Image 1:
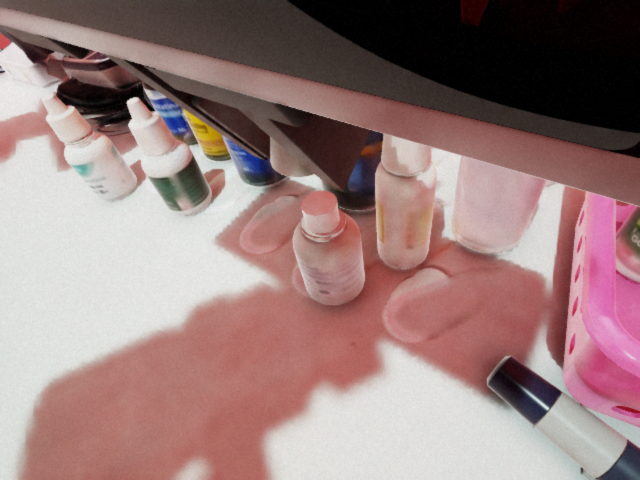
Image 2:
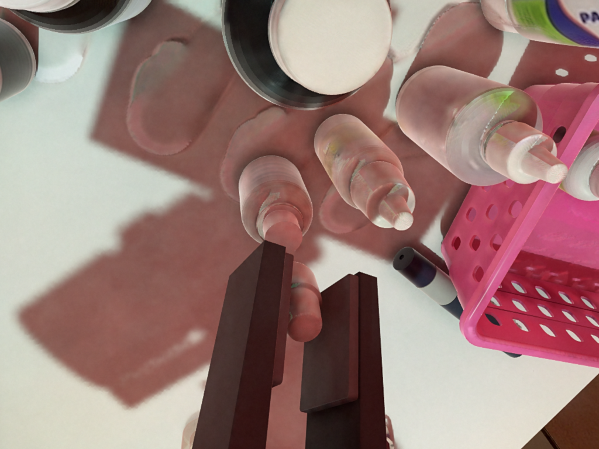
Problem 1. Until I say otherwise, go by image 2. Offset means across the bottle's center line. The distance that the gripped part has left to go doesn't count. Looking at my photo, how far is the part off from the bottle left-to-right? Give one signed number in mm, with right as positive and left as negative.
-2 mm

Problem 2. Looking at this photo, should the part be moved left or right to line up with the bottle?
It should be moved right.

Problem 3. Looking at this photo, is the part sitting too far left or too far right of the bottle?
It's sitting too far left.

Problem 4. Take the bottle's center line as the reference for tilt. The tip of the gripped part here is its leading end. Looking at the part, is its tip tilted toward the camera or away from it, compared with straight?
away

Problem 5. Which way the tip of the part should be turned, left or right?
It should be turned to the right.

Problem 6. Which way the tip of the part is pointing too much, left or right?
It points too much to the left.

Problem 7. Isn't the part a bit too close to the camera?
No

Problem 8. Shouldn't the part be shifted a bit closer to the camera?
Yes
